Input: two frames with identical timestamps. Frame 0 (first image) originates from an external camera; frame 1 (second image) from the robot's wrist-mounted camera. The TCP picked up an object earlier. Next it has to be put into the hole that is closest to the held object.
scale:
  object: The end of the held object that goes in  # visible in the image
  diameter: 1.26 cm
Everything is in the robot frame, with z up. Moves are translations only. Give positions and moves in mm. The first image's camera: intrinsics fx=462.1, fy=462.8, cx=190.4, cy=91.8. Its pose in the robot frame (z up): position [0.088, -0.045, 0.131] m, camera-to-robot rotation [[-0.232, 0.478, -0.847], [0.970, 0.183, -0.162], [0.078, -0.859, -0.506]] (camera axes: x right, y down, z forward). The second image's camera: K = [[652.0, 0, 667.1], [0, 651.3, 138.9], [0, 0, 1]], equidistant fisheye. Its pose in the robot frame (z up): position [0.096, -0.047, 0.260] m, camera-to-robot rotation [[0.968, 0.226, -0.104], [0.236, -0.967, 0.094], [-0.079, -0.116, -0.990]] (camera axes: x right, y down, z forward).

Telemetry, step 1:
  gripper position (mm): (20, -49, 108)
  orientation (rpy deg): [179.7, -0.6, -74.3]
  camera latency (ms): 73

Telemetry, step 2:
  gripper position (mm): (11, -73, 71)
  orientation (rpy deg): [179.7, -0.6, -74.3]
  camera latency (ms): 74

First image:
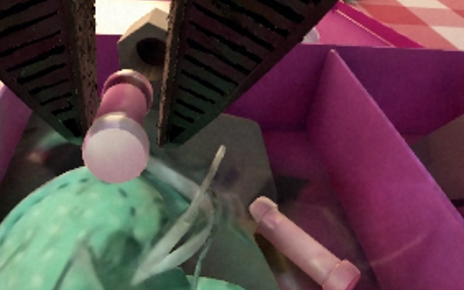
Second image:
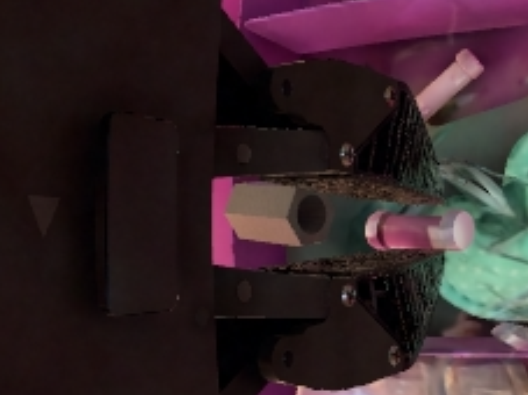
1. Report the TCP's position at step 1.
(20, -49, 108)
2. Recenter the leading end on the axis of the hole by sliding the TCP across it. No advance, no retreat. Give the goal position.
(10, -70, 73)
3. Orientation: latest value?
[179.7, -0.6, -74.3]
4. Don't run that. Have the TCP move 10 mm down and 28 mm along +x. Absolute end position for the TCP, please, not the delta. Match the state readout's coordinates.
(39, -73, 61)
